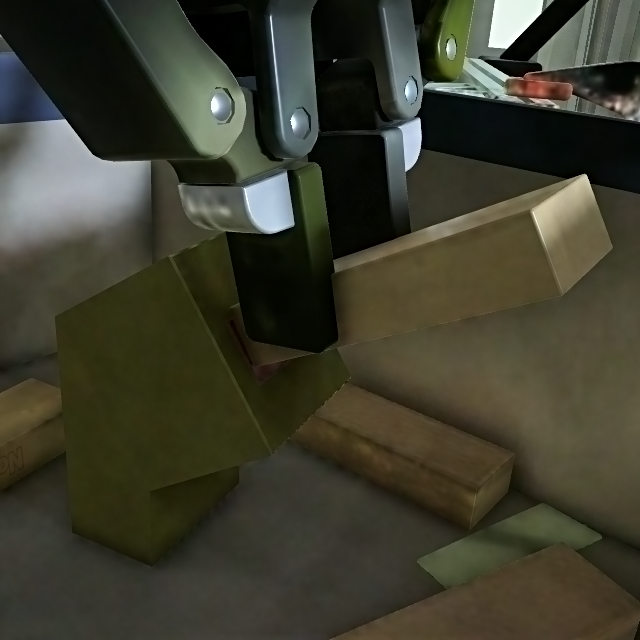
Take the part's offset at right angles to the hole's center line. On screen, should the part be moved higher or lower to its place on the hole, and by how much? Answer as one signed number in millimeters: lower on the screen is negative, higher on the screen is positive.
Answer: -2.8 mm
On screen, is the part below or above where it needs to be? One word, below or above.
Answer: above
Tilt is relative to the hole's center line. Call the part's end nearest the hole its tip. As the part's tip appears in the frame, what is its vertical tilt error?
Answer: Tip tilted up
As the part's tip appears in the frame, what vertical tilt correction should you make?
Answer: Tip tilted down
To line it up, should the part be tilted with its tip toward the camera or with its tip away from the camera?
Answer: Tilt it 11° with its tip toward the camera.
